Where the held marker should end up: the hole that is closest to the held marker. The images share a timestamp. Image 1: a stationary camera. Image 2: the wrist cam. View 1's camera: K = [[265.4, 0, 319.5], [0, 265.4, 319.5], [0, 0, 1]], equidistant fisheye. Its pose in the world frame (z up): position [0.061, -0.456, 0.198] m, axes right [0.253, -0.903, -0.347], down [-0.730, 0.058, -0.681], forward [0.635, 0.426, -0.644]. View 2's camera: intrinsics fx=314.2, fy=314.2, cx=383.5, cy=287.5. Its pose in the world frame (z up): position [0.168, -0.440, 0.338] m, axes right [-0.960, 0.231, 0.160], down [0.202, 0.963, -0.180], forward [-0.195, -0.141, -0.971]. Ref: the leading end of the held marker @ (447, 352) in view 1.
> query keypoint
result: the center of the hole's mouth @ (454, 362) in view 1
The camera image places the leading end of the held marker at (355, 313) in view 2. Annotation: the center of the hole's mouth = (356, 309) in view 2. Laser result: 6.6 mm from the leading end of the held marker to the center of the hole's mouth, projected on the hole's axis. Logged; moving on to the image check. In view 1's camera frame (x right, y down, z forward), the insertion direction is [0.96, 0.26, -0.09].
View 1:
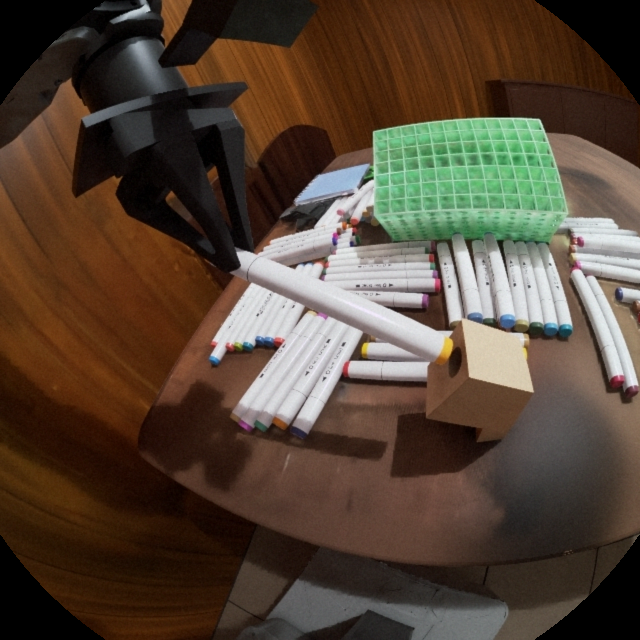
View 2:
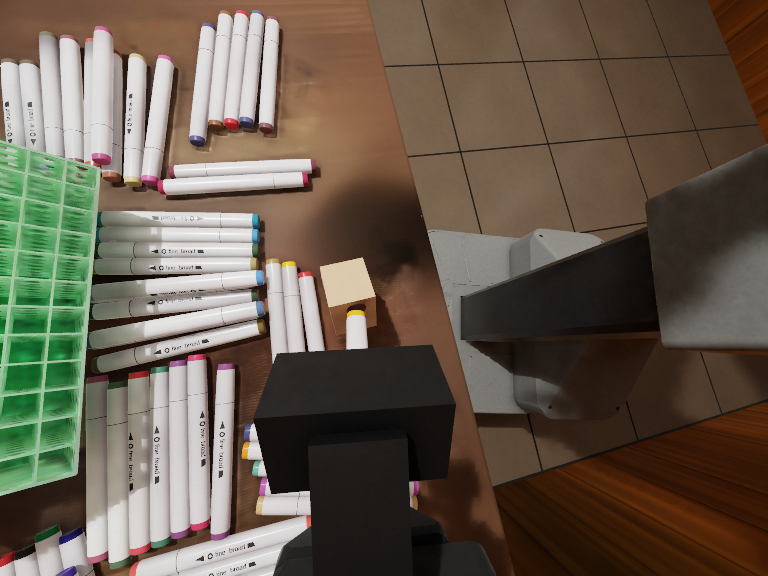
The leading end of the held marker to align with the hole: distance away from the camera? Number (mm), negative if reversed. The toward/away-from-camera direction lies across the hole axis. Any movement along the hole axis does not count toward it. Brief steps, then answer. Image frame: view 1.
View 1: leading end at (447, 352), hole at (454, 362)
View 2: leading end at (355, 313), hole at (356, 309)
Let g be the gap along the axis, d the offset away from view 1's camera, and s the offset downward in view 1
s ≈ -3.8 mm
In view 1 it looks 5.2 mm out along the axis: 0.9 g + 0.43 d + 0.01 s = 5.2
In view 2 it looks -1.4 mm across the axis (right is positive): -0.72 d + 0.7 s = -1.4
Solving: g = 6.7 mm, d = -1.7 mm
So: 1.7
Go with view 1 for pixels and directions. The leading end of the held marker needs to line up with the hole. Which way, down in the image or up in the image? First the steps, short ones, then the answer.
Leading end at (447, 352), hole at (454, 362)
Gap along the axis ≈ 6.6 mm
Pushed straight in, it lands at (458, 355)
Its miss has a component of 7.3 px up in the image
Scale that way ≈ 1.92 px/mm
Offset = 7.3 / 1.92 = 3.8 mm
So: down
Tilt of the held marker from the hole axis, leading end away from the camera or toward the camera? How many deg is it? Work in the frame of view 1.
toward, 7°
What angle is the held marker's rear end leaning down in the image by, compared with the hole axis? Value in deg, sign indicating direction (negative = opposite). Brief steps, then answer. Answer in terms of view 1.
Leading end at (447, 352)
50 mm back along its center line: (360, 313)
If it were straight, that would be at (355, 327)
The difference has a component of 15.7 px up in the image
At about 2.0 px/mm, that's 15.7 / 2.0 = 7.8 mm
Its rear end leans asin(7.8 / 50) = 9° that way, so its leading end points down in the image
So: -9
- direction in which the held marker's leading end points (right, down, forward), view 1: [0.89, 0.40, -0.20]
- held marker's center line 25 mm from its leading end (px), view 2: (356, 341)
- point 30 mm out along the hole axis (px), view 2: (365, 340)
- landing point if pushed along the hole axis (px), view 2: (354, 307)
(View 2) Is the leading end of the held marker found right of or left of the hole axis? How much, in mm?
left, 1.4 mm
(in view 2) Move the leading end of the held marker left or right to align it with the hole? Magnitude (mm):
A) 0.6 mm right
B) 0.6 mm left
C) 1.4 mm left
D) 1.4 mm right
D
